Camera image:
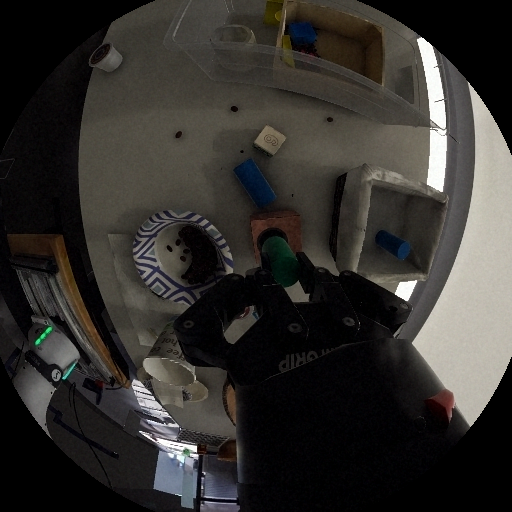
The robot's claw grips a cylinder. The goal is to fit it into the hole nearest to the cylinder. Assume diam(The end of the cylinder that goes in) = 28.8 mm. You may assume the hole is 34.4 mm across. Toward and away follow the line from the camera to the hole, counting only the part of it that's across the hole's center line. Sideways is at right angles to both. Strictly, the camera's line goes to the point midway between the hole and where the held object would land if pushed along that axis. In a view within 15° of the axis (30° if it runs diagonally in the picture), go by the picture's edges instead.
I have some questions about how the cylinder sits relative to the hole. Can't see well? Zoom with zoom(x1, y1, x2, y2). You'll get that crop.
zoom(220, 210, 320, 310)
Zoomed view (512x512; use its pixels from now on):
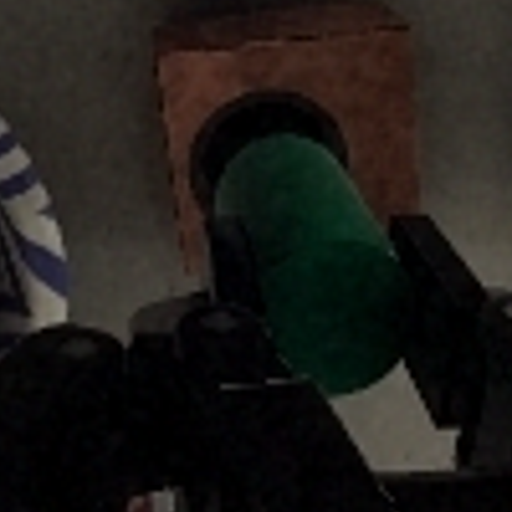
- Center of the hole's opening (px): (268,168)
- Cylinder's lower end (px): (281,197)
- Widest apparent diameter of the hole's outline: 136 px
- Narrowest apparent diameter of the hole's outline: 127 px
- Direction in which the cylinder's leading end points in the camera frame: [-0.05, -0.38, 0.92]
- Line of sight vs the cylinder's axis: 22°
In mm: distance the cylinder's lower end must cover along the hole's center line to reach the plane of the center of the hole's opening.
Can't tell exactly at this size: roughly 21 to 46 mm. A closer look would settle it.
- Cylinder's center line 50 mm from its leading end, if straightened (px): (323,305)
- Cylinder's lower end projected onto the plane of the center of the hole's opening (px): (262,148)
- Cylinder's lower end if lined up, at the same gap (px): (289,219)
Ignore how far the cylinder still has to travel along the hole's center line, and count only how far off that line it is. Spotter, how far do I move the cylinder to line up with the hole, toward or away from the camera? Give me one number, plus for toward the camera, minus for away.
-5.5 mm
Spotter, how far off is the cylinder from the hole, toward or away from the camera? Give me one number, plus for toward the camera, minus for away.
+5.5 mm
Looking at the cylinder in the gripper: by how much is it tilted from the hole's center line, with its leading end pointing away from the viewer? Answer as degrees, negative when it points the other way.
2
